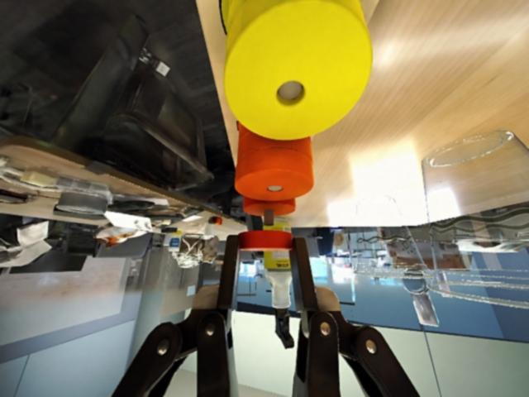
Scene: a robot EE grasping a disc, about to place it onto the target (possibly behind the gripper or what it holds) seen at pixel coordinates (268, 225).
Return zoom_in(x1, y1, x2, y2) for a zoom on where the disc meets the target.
zoom_in(220, 180, 320, 280)
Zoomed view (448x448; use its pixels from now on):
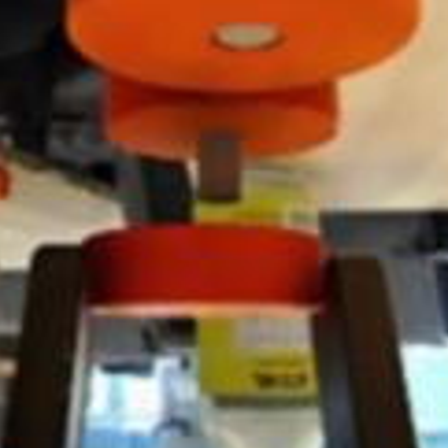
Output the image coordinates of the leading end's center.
(202, 241)
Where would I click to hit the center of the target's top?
(219, 201)
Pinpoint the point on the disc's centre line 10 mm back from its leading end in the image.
(202, 309)
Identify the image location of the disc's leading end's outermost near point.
(201, 222)
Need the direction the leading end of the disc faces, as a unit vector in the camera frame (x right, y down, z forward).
[0.00, -0.94, 0.33]
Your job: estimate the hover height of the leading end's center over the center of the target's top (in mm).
6
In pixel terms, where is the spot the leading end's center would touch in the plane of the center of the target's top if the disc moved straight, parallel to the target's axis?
(202, 204)
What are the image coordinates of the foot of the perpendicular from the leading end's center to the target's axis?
(220, 239)
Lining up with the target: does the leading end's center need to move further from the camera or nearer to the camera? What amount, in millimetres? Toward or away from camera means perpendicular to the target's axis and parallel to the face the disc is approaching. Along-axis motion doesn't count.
Hard to tell from this view: probably between 12 mm nearer and 2 mm further. I'd look again from closer, or from another side.
